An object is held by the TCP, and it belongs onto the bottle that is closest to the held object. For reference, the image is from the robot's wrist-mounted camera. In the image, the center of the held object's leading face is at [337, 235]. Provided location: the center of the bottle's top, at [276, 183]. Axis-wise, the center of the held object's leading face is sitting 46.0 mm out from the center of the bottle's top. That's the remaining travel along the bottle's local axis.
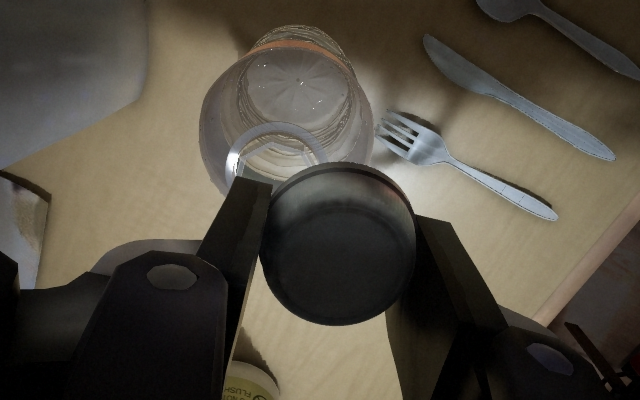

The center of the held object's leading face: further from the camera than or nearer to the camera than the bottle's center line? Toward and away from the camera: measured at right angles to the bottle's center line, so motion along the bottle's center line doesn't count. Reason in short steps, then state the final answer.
Leading end at [337, 235], bottle at [276, 183]
Gap along the axis ≈ 46.0 mm
Pushed straight on, it lands at [328, 160]
Its miss has a component of 26.0 px nearer to the camera
Scale that way ≈ 3.38 px/mm
Offset = 26.0 / 3.38 = 7.7 mm
Final answer: nearer
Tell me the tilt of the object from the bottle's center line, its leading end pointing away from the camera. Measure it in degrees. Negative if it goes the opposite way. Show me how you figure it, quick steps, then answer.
If it were straight, the object would be seen about 27° from end-on
It's seen about 28° from end-on
Its rear end leans 28 - 27 = 1° further from the camera, so its leading end points nearer to the camera
Final answer: -1
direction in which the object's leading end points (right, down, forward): [0.00, -0.40, 0.91]
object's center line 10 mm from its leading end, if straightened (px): [339, 261]
